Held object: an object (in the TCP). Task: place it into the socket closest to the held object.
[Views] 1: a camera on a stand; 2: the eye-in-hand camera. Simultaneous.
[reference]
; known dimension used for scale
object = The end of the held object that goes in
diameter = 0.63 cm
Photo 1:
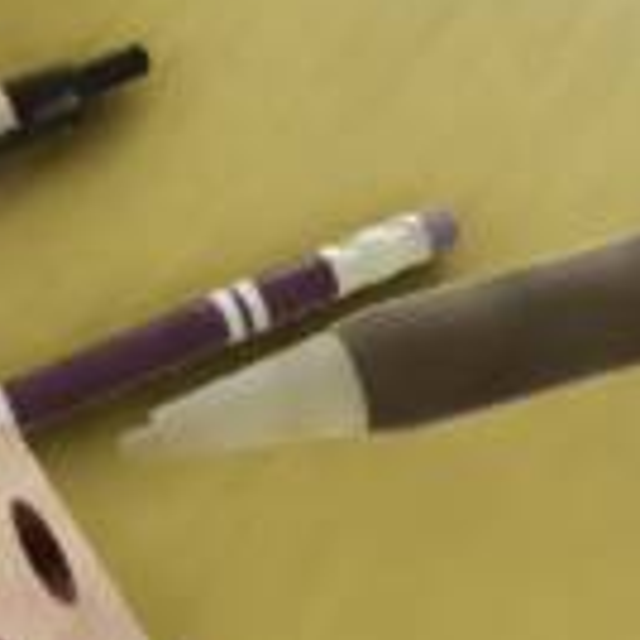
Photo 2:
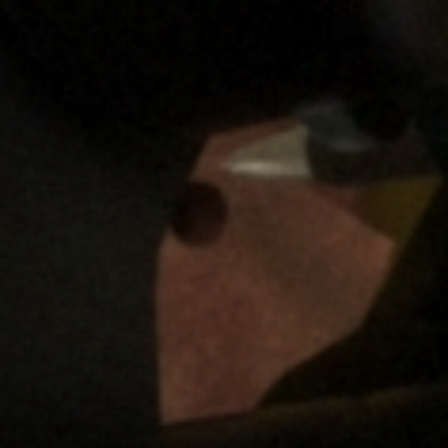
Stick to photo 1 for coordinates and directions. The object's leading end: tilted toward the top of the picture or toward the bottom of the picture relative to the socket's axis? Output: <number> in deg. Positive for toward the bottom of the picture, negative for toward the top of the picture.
-13

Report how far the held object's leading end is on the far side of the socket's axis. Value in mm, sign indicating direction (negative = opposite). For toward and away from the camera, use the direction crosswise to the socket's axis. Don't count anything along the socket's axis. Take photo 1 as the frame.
4.3

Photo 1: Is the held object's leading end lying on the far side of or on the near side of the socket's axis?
Far side

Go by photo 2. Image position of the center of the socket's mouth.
[198, 213]

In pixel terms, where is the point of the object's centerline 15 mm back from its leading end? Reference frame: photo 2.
[305, 153]

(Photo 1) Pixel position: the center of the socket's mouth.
[44, 551]

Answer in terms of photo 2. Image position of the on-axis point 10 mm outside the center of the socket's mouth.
[230, 209]

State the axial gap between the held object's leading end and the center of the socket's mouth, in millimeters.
8.8 mm

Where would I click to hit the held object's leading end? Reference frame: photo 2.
[223, 165]

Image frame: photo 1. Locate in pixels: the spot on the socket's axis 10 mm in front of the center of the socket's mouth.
[152, 490]

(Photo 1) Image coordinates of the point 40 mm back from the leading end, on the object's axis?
[613, 302]

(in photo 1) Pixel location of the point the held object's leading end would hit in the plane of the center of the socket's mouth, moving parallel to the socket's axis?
[31, 496]

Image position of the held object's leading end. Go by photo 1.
[120, 444]

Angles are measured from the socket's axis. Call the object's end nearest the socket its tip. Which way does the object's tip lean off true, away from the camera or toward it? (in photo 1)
Toward

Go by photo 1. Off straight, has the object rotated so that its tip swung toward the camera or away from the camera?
Toward the camera

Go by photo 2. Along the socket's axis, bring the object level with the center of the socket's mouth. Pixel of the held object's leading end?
[195, 170]

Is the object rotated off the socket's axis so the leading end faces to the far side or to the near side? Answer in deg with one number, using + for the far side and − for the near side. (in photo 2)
-18
